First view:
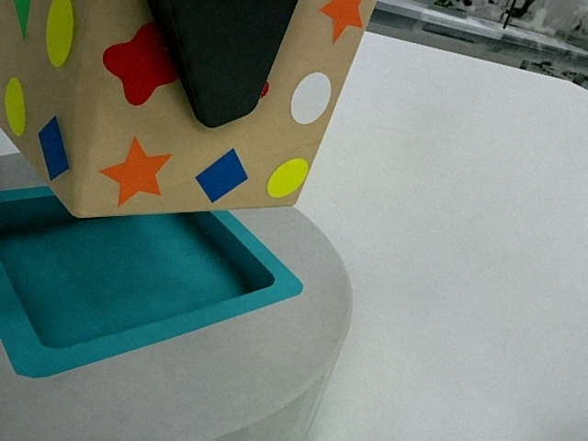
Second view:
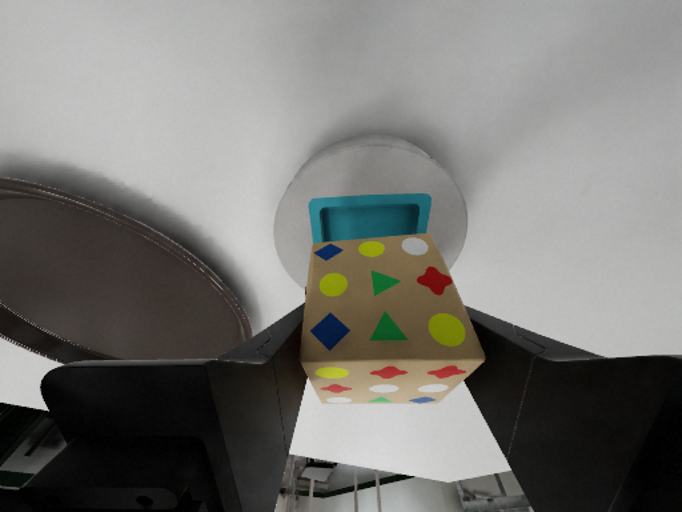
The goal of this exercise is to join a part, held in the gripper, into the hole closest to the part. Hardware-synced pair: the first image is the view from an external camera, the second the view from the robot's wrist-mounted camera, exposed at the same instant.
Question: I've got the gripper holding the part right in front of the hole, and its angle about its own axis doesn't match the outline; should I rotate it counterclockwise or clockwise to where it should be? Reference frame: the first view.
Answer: Rotate it 3° clockwise.
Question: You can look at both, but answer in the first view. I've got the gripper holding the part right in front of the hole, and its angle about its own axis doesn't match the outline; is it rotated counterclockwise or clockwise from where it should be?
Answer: It's rotated 3° counterclockwise from where it should be.
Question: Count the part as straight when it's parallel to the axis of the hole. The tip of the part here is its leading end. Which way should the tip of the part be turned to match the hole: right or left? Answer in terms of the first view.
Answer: Right
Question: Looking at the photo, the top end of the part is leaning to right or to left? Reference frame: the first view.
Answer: right
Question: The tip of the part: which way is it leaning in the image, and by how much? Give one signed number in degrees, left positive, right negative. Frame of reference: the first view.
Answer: 8°
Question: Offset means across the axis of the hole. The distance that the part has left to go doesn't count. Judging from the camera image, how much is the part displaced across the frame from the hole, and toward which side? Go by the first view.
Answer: 0.9 mm toward the right
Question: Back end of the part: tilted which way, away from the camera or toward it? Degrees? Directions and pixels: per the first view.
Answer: Away from the camera, 4°
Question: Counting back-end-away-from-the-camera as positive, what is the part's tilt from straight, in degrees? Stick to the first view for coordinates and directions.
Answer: 4 degrees
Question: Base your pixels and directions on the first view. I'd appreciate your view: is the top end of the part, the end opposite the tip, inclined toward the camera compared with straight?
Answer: No
